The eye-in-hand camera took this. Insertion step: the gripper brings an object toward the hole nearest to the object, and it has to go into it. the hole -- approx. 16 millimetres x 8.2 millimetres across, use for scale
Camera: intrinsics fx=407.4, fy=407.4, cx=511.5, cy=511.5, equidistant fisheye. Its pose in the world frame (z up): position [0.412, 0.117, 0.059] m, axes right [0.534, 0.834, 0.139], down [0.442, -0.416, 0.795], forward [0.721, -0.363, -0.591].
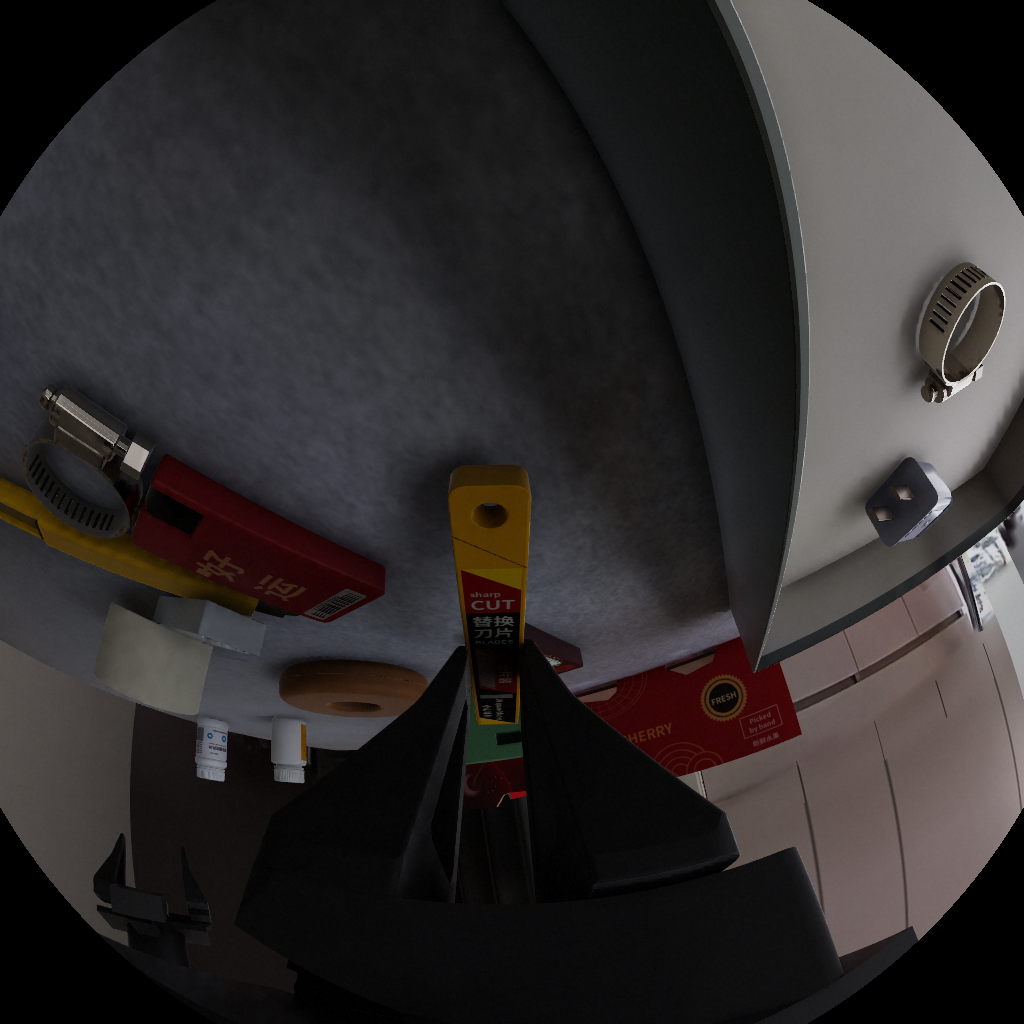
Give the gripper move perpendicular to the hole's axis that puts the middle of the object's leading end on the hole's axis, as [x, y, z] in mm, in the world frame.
[0.0, 0.0, -0.7]

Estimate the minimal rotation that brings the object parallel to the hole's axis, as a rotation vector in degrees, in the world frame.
[8, 13, 4]

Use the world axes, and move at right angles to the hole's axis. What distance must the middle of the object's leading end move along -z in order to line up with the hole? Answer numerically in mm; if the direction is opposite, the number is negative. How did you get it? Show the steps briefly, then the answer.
Move right ≈ -0.1 mm, along [0.51, 0.85, 0.14]
Move toward the bottom of the picture ≈ -0.7 mm, along [-0.07, -0.12, 0.99]
z: -0.1 × 0.14 + -0.7 × 0.99 = -0.7 mm
Final answer: 0.7

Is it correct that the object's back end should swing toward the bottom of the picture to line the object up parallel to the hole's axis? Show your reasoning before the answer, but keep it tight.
Leading end at (497, 716)
50 mm back along its center line: (494, 645)
If it were straight, that would be at (485, 691)
The difference has a component of 47.2 px toward the top of the picture
At about 3.56 px/mm, that's 47.2 / 3.56 = 13.3 mm
Its back end leans asin(13.3 / 50) = 15° that way, so its leading end points toward the bottom of the picture
Final answer: Yes

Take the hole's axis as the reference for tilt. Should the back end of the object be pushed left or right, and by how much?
Left, 2°

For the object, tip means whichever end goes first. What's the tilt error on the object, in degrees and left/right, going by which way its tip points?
2° left

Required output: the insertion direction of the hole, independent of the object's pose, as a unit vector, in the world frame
[0.86, -0.51, 0.00]

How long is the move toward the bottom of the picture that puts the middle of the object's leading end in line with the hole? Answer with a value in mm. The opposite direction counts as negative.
-0.7
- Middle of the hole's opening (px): (508, 737)
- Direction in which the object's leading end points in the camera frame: [-0.01, 0.79, 0.62]
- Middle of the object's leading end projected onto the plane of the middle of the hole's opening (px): (508, 738)
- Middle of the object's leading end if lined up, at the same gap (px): (497, 714)
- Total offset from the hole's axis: 0.7 mm
